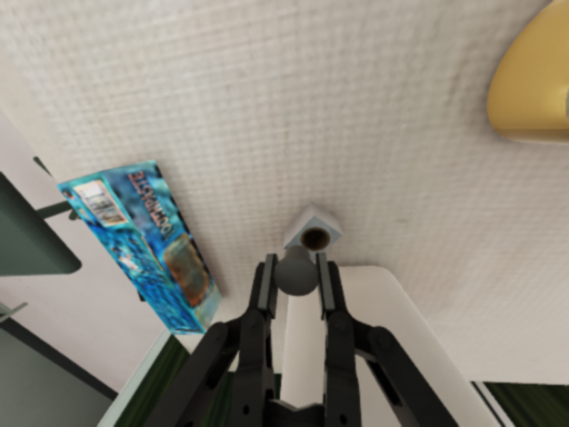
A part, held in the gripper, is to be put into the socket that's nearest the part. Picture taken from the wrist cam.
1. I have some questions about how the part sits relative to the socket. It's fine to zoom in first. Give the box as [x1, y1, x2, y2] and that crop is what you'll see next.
[230, 210, 350, 330]
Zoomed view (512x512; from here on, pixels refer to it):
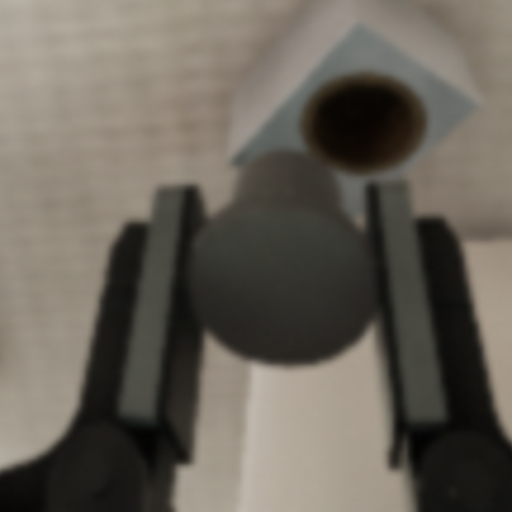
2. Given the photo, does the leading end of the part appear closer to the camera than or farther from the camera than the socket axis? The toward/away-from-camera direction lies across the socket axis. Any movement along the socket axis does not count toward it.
Closer
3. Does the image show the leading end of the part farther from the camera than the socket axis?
No
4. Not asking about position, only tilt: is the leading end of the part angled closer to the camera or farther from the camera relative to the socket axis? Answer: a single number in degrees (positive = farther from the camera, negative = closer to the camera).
9
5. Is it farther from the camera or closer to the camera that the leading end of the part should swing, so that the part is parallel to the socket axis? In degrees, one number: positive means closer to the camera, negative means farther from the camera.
9
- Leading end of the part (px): (287, 194)
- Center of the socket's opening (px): (362, 125)
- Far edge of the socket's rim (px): (364, 165)
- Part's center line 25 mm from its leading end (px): (282, 282)
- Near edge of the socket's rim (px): (361, 83)
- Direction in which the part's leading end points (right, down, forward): [0.10, -0.32, 0.94]
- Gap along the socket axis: 27 mm
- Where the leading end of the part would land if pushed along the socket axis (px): (287, 112)
